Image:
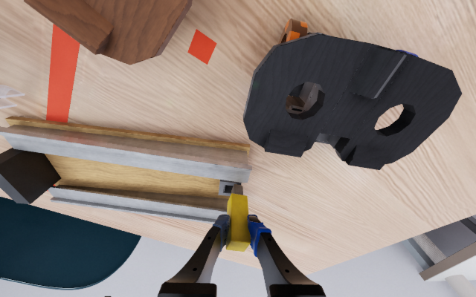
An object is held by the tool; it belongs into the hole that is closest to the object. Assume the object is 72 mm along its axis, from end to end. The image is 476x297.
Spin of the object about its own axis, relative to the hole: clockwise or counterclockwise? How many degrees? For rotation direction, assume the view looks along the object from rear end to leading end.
Can't tell exactly from this view: somewhere between 32° clockwise and 8° counterclockwise. I'd look again from closer, or from another side.

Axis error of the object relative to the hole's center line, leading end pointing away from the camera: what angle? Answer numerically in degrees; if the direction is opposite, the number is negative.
0

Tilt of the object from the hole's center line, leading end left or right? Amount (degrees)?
0°

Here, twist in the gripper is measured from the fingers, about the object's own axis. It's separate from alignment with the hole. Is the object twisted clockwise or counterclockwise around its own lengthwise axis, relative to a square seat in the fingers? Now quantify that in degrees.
Can't tell exactly from this view: probably between 36° clockwise and 4° counterclockwise. A closer look or another angle would help.

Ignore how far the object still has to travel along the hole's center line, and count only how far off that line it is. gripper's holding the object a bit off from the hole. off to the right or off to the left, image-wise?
to the right

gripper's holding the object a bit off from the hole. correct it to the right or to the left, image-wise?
to the left

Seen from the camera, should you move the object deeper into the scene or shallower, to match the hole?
Deeper

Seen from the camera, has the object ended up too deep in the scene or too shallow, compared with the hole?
Too shallow
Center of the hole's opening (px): [229, 189]
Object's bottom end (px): [237, 186]
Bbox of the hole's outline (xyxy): [223, 185, 235, 193]
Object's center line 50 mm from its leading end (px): [237, 224]
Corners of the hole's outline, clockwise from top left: [224, 185], [235, 186], [234, 193], [223, 192]
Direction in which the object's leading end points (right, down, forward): [-0.02, -0.59, 0.81]
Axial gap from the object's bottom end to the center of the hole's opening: 0.3 cm
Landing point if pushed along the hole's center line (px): [236, 184]
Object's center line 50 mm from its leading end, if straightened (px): [237, 224]
